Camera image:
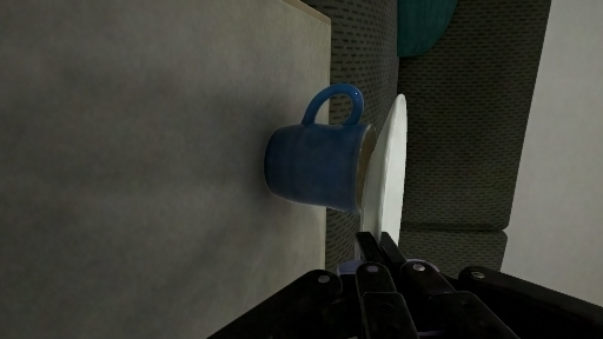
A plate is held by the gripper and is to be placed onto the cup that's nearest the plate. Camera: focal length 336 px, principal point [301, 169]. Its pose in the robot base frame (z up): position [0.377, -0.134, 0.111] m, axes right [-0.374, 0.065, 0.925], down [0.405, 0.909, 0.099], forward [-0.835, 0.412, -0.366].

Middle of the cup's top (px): [368, 169]
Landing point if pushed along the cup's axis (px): [363, 201]
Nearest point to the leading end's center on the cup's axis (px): [375, 170]

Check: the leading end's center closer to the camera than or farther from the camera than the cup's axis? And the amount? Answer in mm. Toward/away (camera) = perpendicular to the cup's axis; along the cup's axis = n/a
Unclear from this view: probably between 19.0 mm closer and 1.0 mm closer. I'd look again from closer, or from another side.
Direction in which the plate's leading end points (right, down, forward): [-0.93, -0.08, 0.35]

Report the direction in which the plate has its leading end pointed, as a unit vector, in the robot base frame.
[0.02, 0.01, -1.00]
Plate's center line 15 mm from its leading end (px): [393, 205]

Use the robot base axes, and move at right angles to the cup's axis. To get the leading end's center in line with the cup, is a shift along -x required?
Yes

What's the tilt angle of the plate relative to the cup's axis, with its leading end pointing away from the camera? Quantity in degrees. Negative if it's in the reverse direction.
-1
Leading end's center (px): [370, 202]

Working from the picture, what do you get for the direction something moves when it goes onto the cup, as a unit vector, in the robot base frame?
[0.00, 0.00, -1.00]

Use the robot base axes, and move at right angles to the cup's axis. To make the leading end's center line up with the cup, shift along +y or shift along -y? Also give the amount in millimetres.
-y, 17.2 mm
